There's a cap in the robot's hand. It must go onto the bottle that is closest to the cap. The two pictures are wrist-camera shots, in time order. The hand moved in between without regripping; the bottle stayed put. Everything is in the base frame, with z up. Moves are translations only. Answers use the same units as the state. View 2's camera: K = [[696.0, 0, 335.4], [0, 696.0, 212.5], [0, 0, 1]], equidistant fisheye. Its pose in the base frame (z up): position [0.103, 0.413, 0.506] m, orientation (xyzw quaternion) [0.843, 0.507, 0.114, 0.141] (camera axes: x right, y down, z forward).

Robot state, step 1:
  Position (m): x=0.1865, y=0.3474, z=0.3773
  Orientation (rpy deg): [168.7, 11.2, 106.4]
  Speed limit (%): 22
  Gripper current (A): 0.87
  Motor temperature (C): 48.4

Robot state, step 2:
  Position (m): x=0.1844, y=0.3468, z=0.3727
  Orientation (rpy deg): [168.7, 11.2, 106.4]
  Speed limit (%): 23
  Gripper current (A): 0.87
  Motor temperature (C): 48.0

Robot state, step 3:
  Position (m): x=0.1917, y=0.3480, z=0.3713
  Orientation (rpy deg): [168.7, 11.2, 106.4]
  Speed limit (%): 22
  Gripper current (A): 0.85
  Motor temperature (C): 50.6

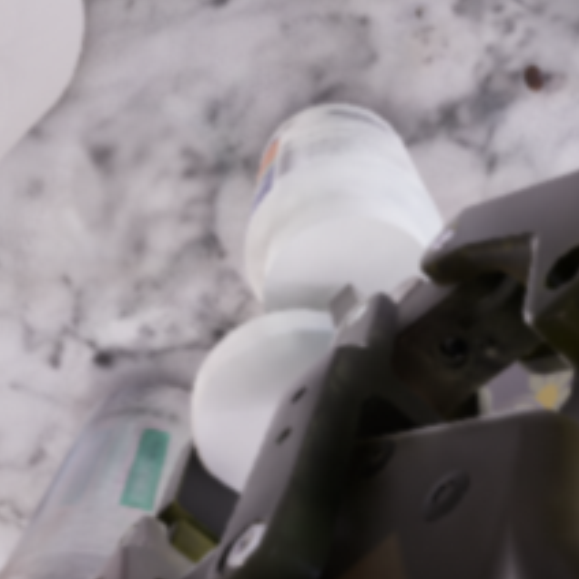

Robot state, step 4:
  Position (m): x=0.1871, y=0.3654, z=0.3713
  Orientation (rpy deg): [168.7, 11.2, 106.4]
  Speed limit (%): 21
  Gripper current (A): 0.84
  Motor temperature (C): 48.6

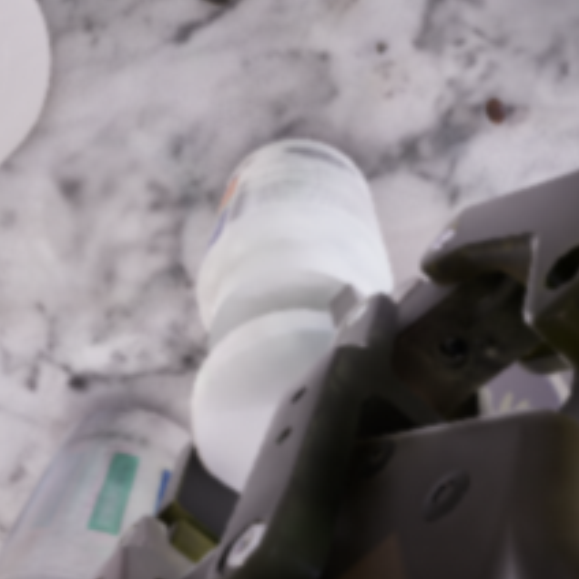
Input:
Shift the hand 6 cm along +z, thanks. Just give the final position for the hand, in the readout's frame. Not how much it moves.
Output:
x=0.1871, y=0.3654, z=0.4313
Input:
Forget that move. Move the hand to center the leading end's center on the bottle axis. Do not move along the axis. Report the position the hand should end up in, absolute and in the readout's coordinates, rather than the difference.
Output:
x=0.1795, y=0.3697, z=0.3713
